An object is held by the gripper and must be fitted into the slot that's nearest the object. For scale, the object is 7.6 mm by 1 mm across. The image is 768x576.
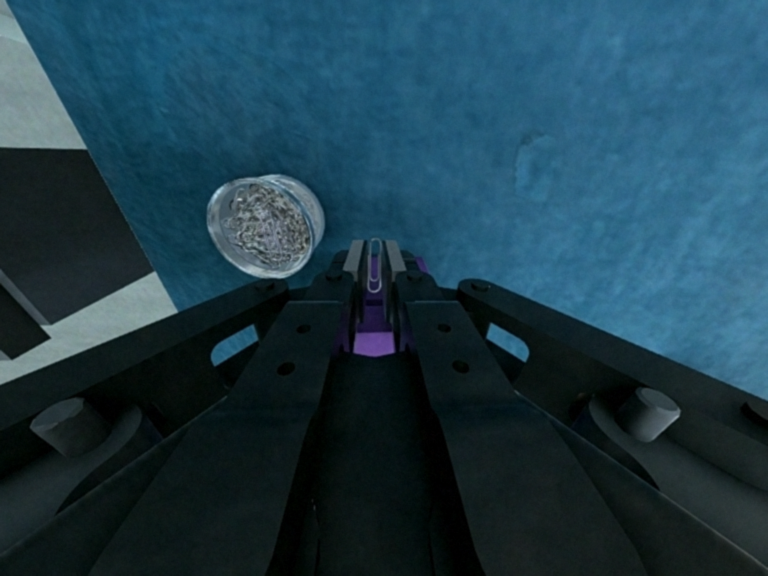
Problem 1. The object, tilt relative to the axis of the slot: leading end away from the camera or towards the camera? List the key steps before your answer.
Leading end at [374, 292]
20 mm back along its center line: [374, 255]
If it were straight, that would be at [373, 257]
The difference has a component of 2.3 px away from the camera
At about 0.77 px/mm, that's 2.3 / 0.77 = 3.0 mm
Its back end leans asin(3.0 / 20) = 9° that way, so its leading end points towards the camera
Final answer: towards
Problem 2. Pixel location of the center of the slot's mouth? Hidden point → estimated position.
[371, 302]
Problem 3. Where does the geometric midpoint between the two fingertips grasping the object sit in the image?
[374, 265]
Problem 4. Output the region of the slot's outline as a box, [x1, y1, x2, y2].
[358, 299, 383, 306]
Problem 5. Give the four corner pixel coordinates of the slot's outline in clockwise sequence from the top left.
[359, 299], [382, 299], [383, 305], [358, 306]
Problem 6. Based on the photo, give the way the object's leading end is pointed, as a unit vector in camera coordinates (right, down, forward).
[-0.02, 0.93, 0.36]
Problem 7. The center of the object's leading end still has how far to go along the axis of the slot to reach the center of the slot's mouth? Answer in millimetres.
6.4 mm
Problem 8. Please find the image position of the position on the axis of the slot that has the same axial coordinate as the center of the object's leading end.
[370, 292]
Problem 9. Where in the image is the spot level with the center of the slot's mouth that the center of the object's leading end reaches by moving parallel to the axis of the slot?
[374, 302]
